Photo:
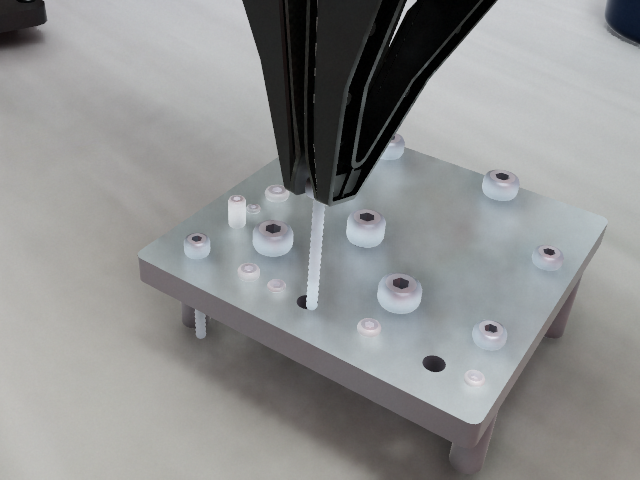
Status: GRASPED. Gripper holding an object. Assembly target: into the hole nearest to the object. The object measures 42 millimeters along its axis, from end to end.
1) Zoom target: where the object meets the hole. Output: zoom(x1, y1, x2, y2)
zoom(220, 220, 370, 370)
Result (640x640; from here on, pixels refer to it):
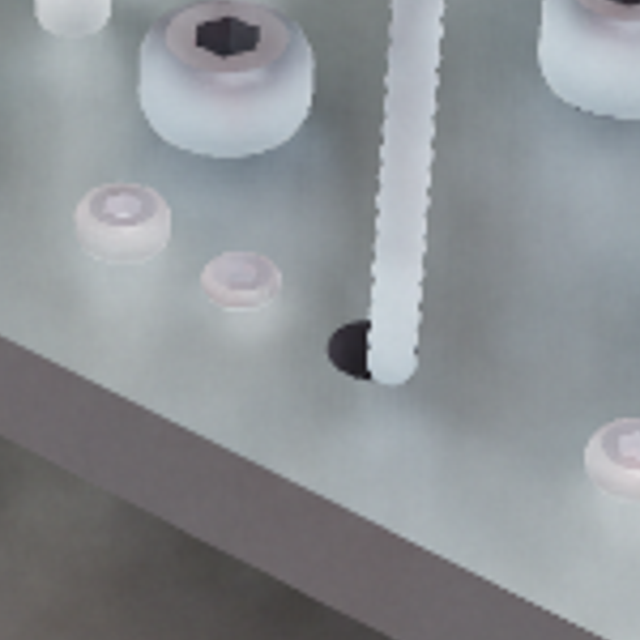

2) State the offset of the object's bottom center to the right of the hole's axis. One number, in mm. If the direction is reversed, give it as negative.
1

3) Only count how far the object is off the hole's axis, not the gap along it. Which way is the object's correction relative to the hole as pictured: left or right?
Left

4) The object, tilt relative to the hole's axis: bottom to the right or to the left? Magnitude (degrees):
0°

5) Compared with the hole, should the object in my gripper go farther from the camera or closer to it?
It should go farther from the camera.
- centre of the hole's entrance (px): (372, 350)
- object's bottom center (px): (390, 371)
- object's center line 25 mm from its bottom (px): (413, 55)
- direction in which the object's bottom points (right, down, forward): [-0.06, 0.82, 0.57]
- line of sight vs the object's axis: 51°
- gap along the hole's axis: 2 mm
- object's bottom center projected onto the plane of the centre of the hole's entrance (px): (389, 390)
